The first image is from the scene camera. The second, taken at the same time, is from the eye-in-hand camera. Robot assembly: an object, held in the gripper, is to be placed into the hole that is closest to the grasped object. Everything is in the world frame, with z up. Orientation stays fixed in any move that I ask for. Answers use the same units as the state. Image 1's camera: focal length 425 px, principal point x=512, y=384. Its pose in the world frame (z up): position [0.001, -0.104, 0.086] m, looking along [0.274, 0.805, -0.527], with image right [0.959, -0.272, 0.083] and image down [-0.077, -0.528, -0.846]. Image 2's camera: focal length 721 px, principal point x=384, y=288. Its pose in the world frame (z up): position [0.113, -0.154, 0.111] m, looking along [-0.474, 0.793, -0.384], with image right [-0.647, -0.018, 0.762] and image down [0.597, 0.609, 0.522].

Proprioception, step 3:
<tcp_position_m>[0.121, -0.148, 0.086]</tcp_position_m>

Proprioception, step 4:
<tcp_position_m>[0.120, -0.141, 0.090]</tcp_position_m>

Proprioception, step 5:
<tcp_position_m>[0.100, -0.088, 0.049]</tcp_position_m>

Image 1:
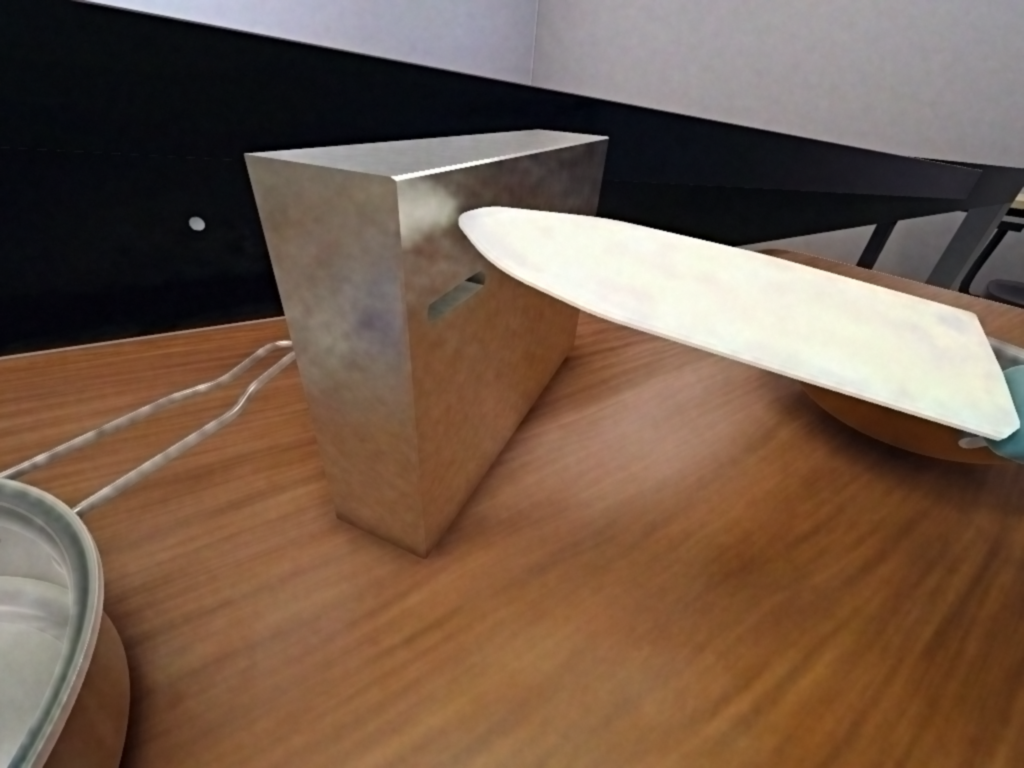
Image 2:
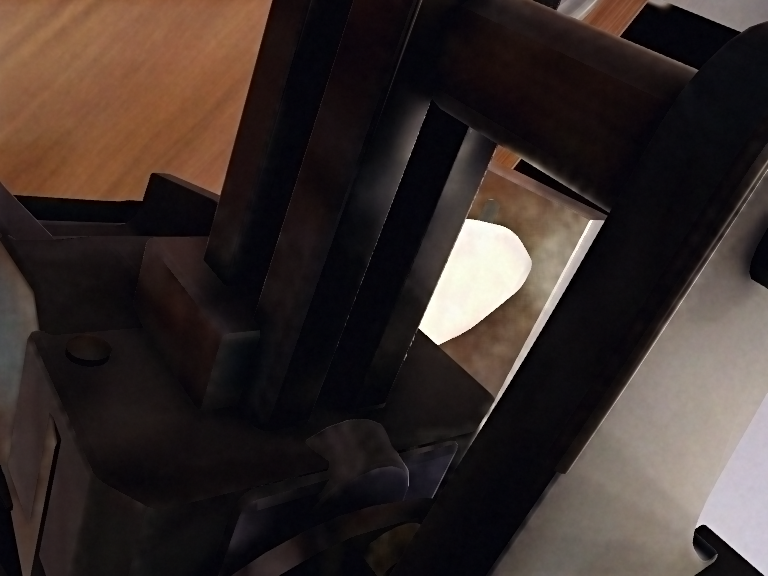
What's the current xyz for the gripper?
[0.100, -0.088, 0.049]
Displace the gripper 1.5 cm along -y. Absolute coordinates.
[0.100, -0.103, 0.049]
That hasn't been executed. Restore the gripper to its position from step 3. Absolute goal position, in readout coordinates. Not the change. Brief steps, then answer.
Now at [0.100, -0.088, 0.049]
Move by [0.021, -0.060, 0.037]
x: 0.100 + 0.021 = 0.121
y: -0.088 - 0.060 = -0.148
z: 0.049 + 0.037 = 0.086
Answer: [0.121, -0.148, 0.086]
